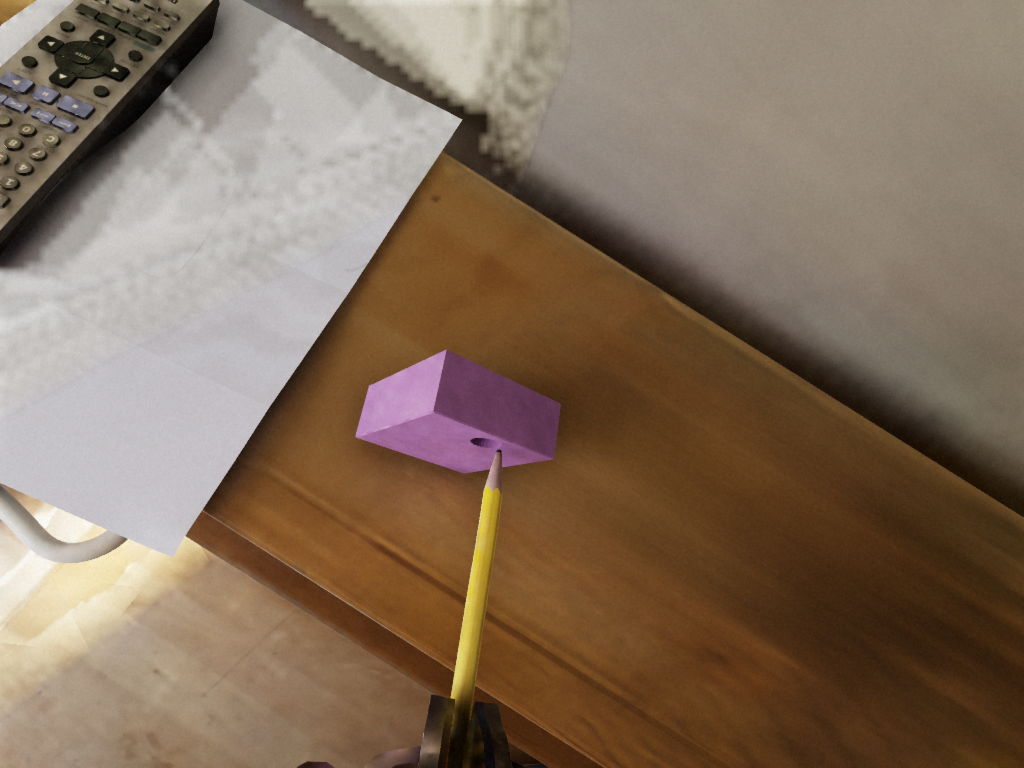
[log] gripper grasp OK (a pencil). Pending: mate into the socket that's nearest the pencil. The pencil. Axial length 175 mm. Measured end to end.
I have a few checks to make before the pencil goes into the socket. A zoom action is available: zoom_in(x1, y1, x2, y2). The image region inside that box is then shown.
zoom_in(450, 430, 550, 530)
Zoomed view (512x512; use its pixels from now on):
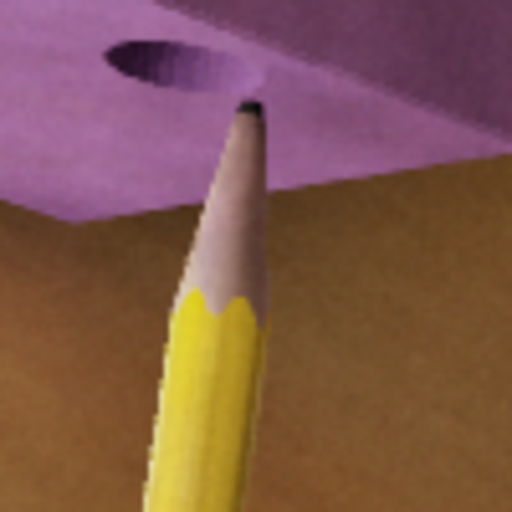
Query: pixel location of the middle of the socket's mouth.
[185, 67]
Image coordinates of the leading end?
[252, 99]
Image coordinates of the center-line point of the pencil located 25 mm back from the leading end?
[199, 434]
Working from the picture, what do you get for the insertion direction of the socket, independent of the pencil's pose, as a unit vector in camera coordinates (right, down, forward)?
[0.15, -0.91, 0.39]
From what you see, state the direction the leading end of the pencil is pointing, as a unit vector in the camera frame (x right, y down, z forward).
[0.14, -0.88, 0.45]
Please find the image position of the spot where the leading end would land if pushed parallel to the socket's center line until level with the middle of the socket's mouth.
[255, 81]
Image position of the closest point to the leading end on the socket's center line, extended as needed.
[181, 86]
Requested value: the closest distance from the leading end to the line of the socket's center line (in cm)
0.53 cm
